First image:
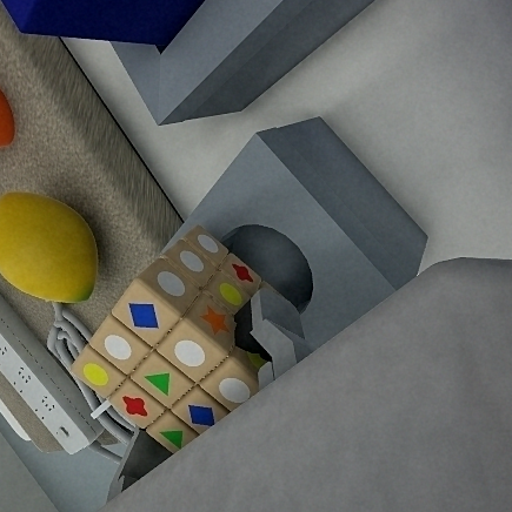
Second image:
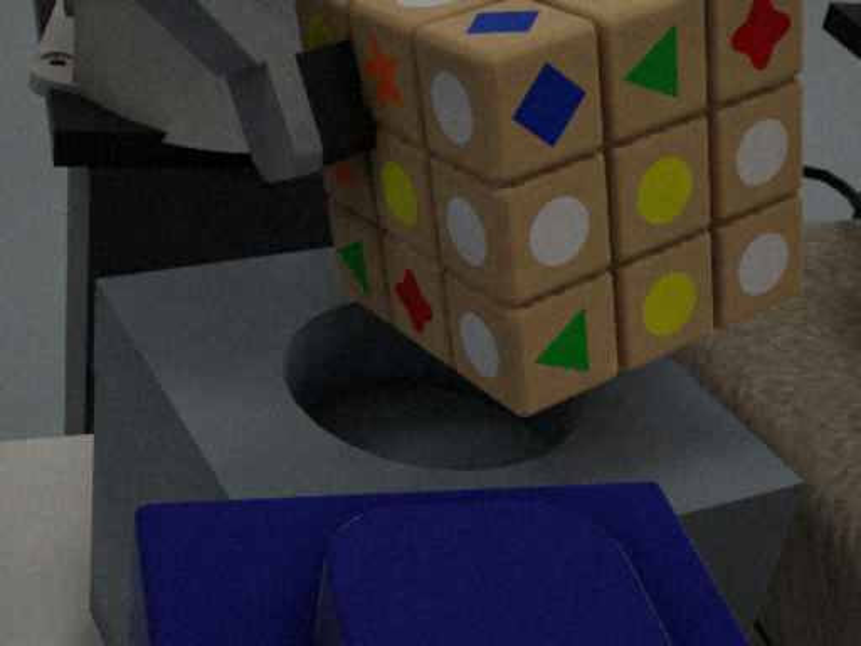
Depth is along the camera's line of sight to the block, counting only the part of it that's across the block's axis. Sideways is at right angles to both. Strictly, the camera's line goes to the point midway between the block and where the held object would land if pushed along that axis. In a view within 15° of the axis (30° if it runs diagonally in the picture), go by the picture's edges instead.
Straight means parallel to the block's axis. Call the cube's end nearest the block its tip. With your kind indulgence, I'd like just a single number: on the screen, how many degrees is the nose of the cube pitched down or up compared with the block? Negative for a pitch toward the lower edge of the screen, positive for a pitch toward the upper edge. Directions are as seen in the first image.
+10°

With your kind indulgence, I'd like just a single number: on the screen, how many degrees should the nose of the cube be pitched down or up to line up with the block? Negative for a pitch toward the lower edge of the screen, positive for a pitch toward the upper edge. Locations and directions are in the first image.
-10°

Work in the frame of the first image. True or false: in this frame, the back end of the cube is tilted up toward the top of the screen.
False

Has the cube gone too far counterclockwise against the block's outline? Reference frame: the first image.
Yes

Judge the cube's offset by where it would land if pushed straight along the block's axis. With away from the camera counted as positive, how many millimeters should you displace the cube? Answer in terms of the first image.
-19.1 mm

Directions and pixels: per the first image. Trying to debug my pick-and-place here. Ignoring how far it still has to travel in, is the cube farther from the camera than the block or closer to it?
Farther

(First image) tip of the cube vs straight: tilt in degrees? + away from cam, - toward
+11°
